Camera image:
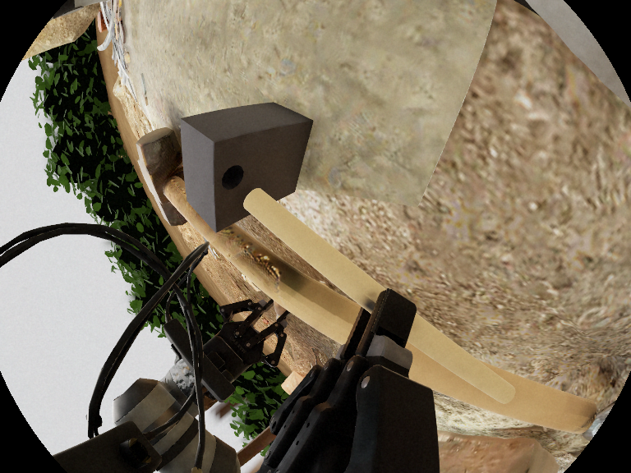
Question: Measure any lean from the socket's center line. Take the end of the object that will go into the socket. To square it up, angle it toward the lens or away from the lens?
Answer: Away from the lens
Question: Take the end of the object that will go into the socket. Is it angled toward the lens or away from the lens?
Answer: Toward the lens
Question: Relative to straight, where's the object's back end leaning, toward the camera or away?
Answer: It's leaning away from the camera.
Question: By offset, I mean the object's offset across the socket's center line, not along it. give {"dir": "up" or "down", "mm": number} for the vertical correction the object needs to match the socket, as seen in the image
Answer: {"dir": "up", "mm": 2.0}
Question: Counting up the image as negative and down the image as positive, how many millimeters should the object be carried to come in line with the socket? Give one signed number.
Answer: -2.0 mm
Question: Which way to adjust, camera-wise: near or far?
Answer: Near.
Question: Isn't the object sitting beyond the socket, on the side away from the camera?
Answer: Yes
